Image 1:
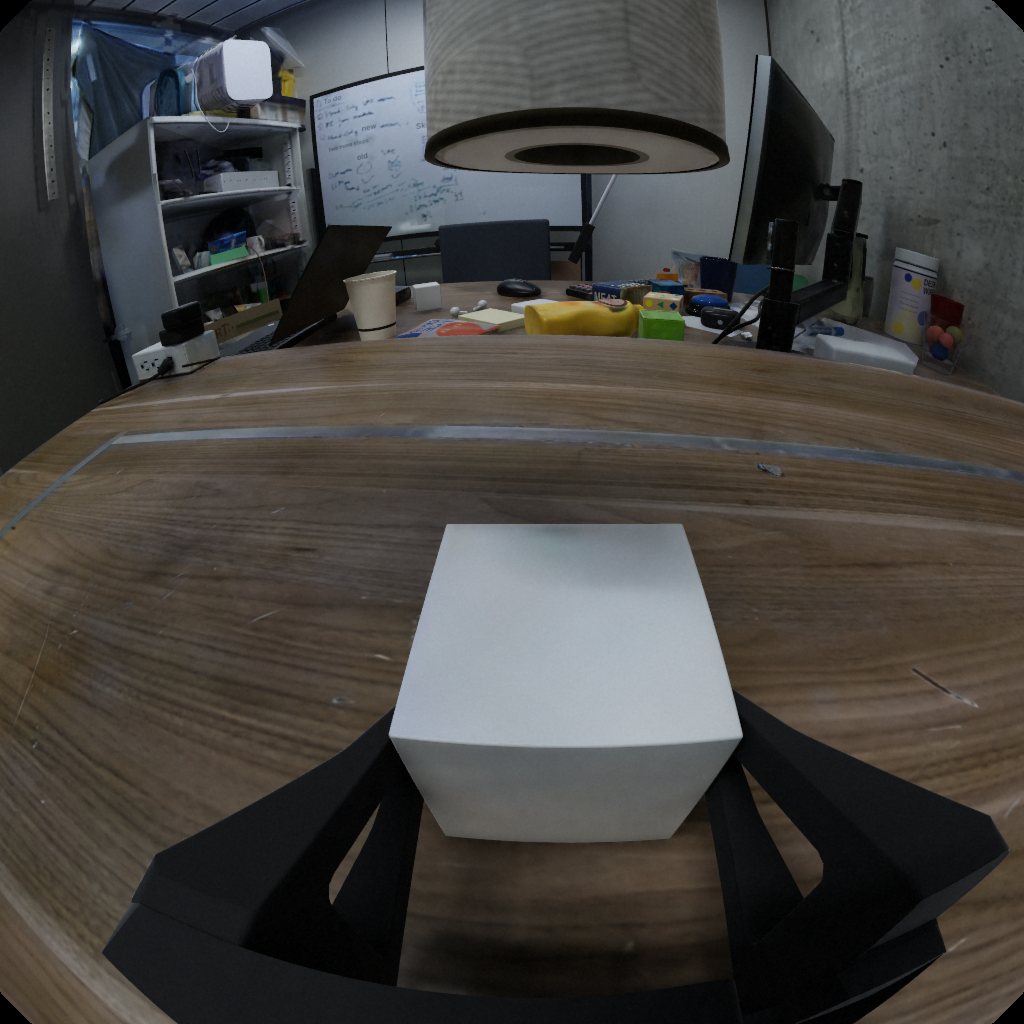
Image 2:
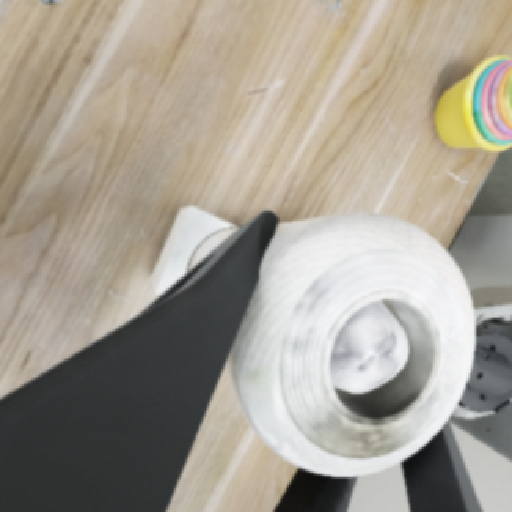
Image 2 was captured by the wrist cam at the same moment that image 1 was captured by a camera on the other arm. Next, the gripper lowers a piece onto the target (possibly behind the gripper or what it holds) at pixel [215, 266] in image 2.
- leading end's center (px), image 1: (577, 156)
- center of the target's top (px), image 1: (567, 612)
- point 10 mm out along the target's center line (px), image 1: (568, 579)
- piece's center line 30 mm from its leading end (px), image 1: (570, 1)
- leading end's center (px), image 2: (238, 278)
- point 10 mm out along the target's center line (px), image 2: (219, 268)
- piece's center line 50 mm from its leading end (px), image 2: (274, 299)
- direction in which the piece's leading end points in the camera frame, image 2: [-0.26, -0.10, 0.96]
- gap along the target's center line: 88.3 mm
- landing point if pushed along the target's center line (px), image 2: (202, 258)
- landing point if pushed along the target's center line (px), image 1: (575, 577)
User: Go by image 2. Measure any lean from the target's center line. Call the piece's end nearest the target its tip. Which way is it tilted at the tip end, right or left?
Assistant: right
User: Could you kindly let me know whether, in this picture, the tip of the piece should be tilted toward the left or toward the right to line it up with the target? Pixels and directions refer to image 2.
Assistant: The tip should be tilted toward the left.
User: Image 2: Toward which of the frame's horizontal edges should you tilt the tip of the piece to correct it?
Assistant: Toward the top edge
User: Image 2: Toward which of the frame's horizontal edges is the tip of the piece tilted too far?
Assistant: Toward the bottom edge
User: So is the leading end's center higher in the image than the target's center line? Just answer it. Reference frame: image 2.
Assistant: yes
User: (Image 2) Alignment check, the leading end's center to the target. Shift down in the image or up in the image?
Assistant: down
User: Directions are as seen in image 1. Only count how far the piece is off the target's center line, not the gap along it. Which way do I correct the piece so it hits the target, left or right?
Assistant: left
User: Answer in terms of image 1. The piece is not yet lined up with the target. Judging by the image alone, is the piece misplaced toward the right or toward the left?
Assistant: Toward the right
